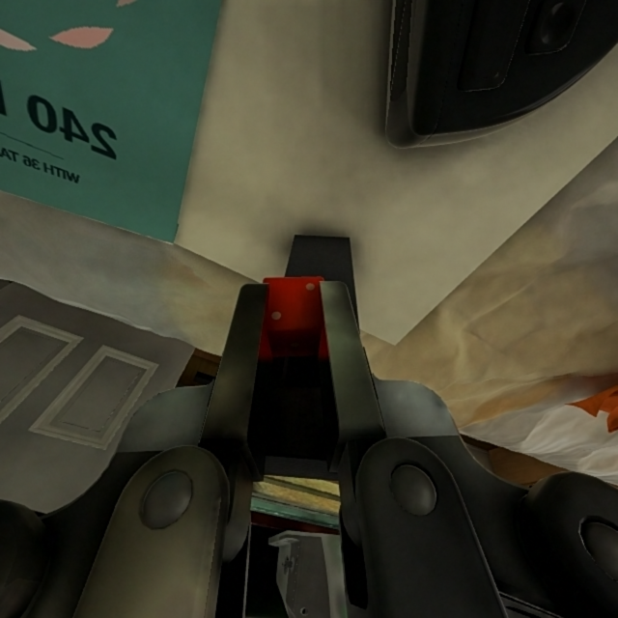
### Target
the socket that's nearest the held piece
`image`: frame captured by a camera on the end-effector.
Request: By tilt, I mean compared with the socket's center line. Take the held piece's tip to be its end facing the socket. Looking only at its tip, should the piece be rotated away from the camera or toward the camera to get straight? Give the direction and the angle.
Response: Toward the camera, 14°
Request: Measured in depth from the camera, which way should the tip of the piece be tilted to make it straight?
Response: Toward the camera
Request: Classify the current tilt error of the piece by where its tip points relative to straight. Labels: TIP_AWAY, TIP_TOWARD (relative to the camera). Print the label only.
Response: TIP_AWAY
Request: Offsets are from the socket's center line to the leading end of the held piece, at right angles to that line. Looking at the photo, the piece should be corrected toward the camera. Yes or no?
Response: Yes
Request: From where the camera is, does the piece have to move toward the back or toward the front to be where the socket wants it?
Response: front
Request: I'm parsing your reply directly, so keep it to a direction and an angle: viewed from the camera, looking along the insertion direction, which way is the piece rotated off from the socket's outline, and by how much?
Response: counterclockwise 7°
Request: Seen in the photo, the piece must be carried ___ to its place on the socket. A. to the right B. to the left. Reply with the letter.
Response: A
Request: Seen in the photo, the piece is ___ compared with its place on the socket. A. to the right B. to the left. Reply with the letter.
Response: B
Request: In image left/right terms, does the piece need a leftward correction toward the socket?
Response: No
